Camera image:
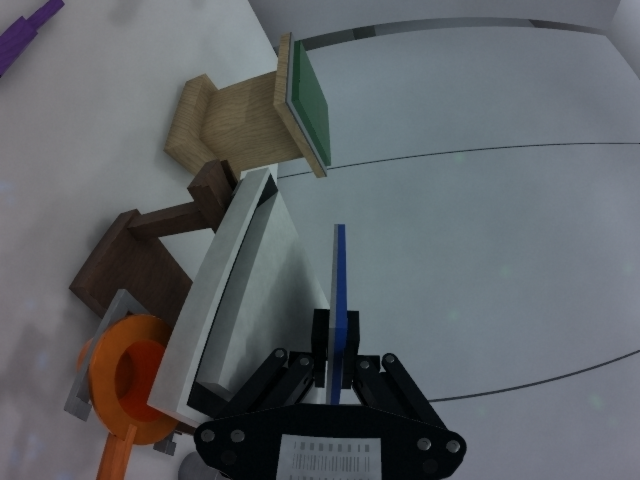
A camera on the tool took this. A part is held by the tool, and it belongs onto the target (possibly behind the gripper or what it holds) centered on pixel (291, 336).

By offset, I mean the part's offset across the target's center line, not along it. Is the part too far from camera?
Yes
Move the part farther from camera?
No
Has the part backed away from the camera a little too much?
Yes
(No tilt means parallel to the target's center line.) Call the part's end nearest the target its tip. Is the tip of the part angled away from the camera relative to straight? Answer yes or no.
no
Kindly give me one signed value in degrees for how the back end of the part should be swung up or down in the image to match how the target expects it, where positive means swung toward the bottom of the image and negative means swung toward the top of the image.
-5°
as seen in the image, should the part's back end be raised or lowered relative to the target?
it should be raised.
